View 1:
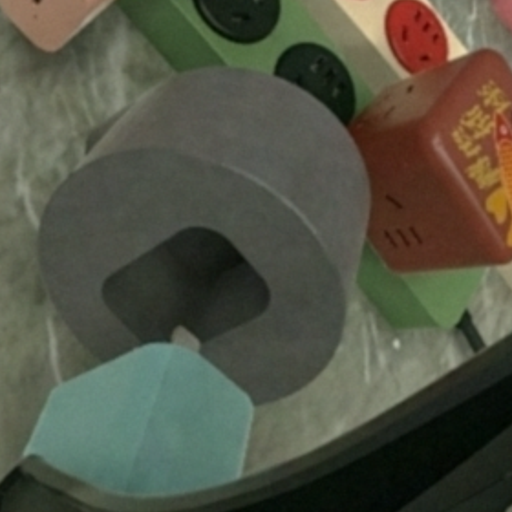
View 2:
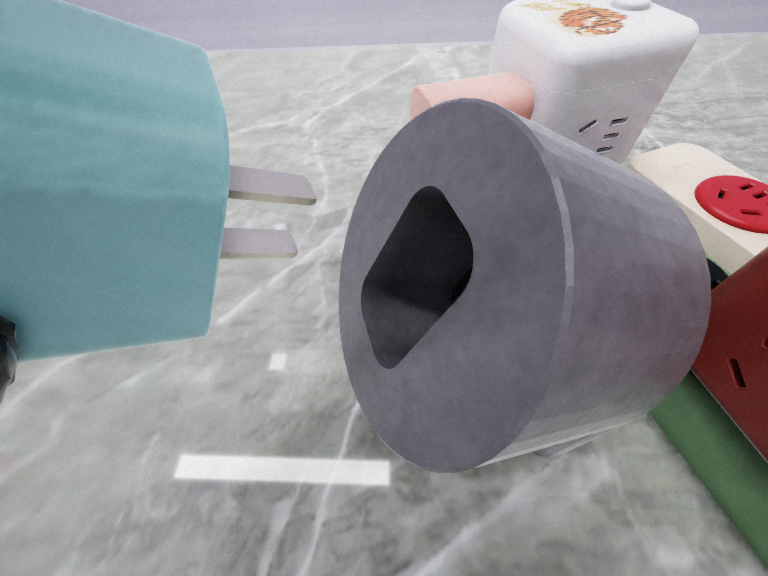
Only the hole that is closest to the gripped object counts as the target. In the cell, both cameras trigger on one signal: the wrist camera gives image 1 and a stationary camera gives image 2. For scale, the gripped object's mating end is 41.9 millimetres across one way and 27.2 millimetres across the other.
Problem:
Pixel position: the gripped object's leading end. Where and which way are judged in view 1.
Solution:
(167, 343)

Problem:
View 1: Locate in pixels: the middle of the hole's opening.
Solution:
(182, 295)

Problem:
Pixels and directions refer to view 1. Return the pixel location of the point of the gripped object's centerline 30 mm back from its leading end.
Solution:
(128, 462)

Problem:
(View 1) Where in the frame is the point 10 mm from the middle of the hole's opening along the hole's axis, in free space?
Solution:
(168, 321)

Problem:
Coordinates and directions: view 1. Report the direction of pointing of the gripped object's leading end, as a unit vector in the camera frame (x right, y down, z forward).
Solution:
[0.24, -0.64, 0.73]

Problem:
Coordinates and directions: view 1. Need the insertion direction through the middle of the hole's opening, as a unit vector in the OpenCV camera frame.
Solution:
[0.34, -0.54, 0.77]

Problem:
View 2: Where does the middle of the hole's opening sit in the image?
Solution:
(403, 283)

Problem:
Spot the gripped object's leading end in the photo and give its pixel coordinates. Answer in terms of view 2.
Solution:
(303, 219)

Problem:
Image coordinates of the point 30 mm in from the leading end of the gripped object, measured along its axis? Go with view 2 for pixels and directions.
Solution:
(85, 205)

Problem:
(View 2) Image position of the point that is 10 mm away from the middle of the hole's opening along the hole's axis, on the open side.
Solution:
(366, 279)

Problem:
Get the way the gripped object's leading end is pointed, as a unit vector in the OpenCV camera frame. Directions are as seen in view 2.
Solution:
[0.82, -0.06, 0.57]

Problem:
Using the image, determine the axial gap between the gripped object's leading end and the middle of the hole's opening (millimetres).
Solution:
27.1 mm

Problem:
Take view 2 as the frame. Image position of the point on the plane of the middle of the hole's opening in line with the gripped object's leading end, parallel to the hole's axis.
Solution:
(422, 239)

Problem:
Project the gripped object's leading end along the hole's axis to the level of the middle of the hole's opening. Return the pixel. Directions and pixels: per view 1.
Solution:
(205, 268)

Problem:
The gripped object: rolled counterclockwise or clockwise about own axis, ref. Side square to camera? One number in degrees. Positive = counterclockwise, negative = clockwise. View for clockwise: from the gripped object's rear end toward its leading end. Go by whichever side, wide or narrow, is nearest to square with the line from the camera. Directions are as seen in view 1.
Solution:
-33

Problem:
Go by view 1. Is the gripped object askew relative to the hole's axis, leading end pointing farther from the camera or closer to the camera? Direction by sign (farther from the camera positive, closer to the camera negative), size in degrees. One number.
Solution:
-4

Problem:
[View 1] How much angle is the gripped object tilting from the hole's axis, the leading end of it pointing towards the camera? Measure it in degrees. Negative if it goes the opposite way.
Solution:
+4

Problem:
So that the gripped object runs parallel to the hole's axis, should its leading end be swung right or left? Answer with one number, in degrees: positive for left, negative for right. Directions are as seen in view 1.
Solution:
-7

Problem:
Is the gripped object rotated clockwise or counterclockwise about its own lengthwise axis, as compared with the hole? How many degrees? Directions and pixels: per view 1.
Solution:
Clockwise, 1°

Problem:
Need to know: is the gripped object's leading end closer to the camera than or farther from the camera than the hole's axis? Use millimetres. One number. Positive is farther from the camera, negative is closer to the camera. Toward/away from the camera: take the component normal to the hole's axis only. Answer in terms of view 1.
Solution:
-11.6

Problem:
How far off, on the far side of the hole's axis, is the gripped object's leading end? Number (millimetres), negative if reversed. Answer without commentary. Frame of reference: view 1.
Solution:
-11.6
